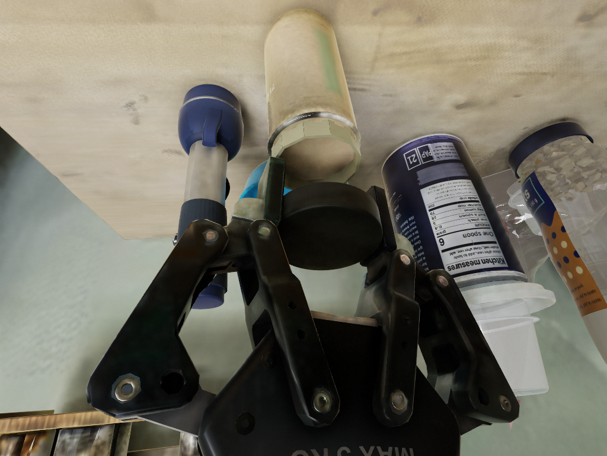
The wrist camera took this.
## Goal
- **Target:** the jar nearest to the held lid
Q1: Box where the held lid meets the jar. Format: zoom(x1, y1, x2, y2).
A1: zoom(220, 90, 410, 280)
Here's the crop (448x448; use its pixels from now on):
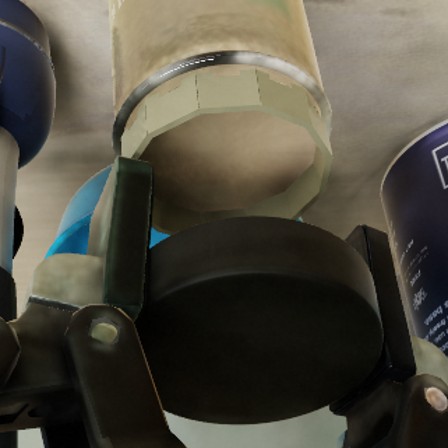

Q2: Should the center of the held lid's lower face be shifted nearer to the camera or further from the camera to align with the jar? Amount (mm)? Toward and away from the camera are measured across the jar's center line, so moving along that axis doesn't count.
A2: nearer, 5.1 mm

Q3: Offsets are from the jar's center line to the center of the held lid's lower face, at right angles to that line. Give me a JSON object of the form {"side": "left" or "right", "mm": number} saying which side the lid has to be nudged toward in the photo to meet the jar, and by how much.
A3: {"side": "left", "mm": 0.7}

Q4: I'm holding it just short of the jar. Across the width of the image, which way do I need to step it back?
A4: To the left.

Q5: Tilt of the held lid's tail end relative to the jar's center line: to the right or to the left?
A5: left

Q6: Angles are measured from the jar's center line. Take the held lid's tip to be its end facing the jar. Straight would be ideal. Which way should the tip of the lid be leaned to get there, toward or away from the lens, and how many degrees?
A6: Toward the lens, 10°

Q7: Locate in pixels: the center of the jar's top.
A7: x=227, y=182

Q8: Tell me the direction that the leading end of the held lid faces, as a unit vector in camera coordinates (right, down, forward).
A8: [-0.01, -0.79, 0.62]

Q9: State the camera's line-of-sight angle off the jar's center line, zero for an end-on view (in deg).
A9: 51°

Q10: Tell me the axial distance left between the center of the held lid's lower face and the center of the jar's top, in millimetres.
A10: 27.2 mm

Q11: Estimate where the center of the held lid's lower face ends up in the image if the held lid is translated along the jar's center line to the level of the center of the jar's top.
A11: x=232, y=196

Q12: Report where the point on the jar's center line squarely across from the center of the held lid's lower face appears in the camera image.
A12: x=240, y=293
